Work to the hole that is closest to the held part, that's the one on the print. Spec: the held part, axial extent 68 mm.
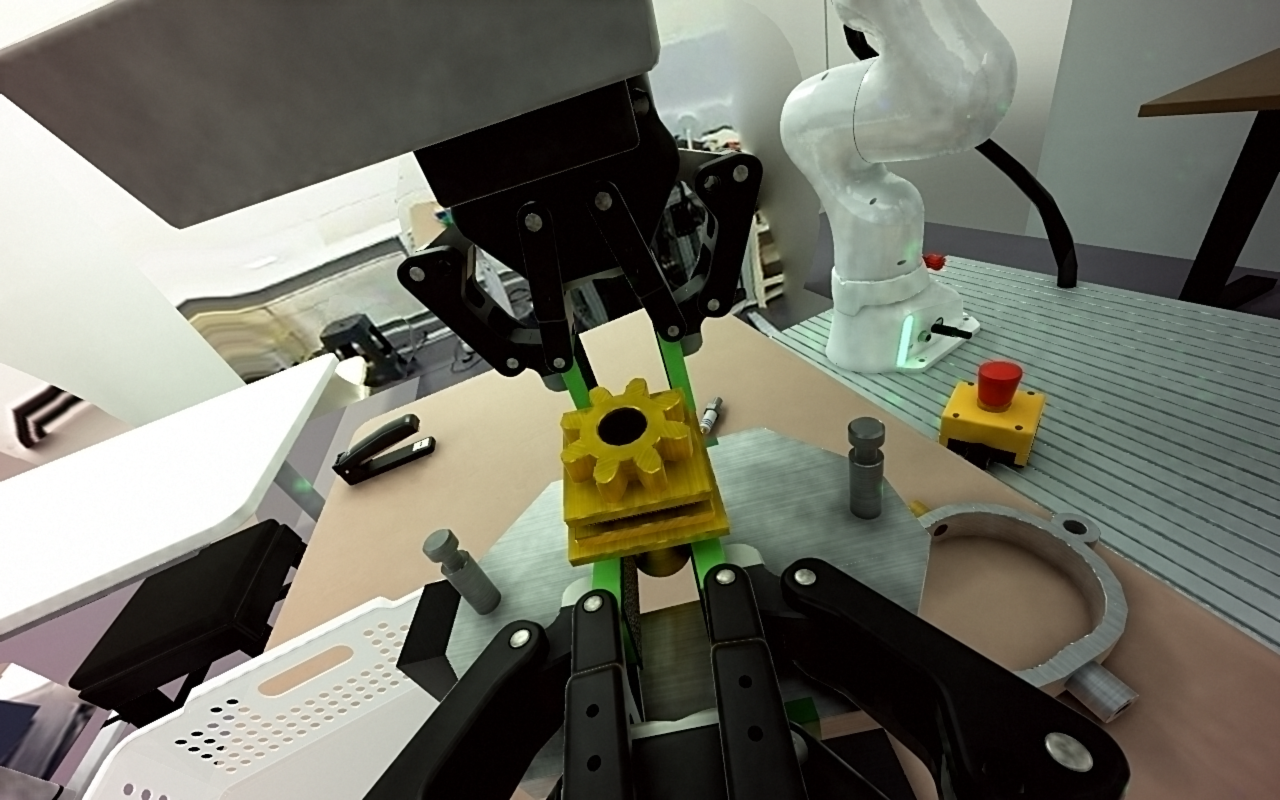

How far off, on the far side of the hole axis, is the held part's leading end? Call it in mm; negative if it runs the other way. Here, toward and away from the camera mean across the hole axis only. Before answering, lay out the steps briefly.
Bottom at (661, 547), hole at (669, 556)
Gap along the axis ≈ 2.9 mm
Pushed straight in, it lands at (662, 552)
Its miss has a component of 7.0 px to the far side
Scale that way ≈ 2.33 px/mm
Offset = 7.0 / 2.33 = 3.0 mm
Answer: 3.0
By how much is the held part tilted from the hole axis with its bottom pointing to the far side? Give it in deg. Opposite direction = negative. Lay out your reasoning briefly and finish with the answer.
If it were straight, the held part would be seen about 39° from end-on
It's seen about 27° from end-on
Its top leans 39 - 27 = 12° to the near side, so its bottom points to the far side
Answer: 12
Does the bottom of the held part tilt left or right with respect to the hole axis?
Left
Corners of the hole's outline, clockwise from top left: (618, 528), (709, 505), (733, 591), (623, 617)
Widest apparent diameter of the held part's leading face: 62 px
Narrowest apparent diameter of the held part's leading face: 58 px
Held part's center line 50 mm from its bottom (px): (635, 466)
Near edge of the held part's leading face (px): (671, 575)
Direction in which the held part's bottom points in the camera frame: [0.18, 0.68, 0.71]
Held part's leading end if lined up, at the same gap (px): (668, 551)
